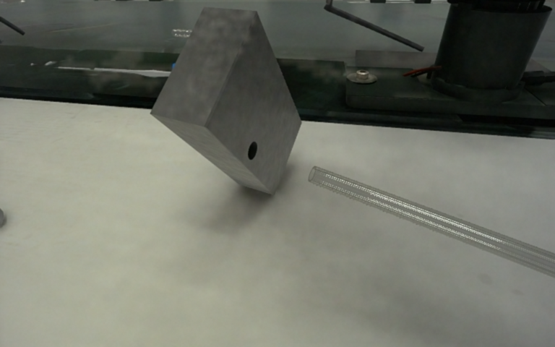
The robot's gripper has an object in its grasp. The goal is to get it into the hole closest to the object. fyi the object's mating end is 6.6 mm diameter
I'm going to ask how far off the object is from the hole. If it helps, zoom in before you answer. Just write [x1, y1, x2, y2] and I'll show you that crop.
[200, 20, 460, 280]
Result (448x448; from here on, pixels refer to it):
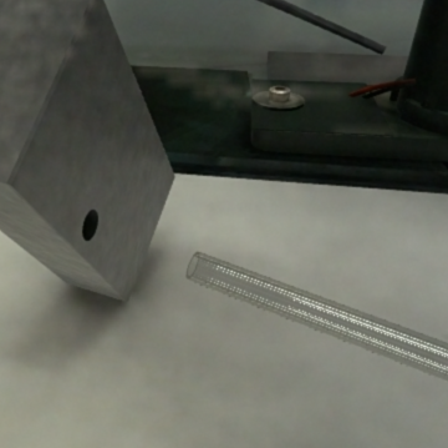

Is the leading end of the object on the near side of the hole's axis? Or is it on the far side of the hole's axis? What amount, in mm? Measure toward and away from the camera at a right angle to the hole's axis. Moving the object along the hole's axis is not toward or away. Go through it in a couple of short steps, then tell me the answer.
Leading end at (192, 265), hole at (90, 225)
Gap along the axis ≈ 30.2 mm
Pushed straight in, it lands at (73, 233)
Its miss has a component of 14.2 px to the near side
Scale that way ≈ 1.87 px/mm
Offset = 14.2 / 1.87 = 7.6 mm
Answer: Near side, 7.6 mm

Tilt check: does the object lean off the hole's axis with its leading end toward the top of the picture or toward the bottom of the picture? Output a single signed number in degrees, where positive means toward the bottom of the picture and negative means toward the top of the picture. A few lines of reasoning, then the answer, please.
Leading end at (192, 265)
50 mm back along its center line: (439, 359)
If it were straight, that would be at (446, 334)
The difference has a component of 25.8 px toward the bottom of the picture
At about 5.46 px/mm, that's 25.8 / 5.46 = 4.7 mm
Its tail end leans asin(4.7 / 50) = 5° that way, so its leading end points toward the top of the picture
Answer: -5

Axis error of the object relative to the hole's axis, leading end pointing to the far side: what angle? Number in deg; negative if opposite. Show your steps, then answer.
Leading end at (192, 265)
50 mm back along its center line: (439, 359)
If it were straight, that would be at (446, 334)
The difference has a component of 2.1 px to the near side
At about 1.12 px/mm, that's 2.1 / 1.12 = 1.9 mm
Its tail end leans asin(1.9 / 50) = 2° that way, so its leading end points to the far side
Answer: 2

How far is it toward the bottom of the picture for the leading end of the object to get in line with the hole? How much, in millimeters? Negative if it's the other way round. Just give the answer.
-3.0

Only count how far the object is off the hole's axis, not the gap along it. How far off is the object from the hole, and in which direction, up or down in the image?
3.0 mm down

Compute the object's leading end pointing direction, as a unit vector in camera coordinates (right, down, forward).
[-0.86, -0.34, 0.38]
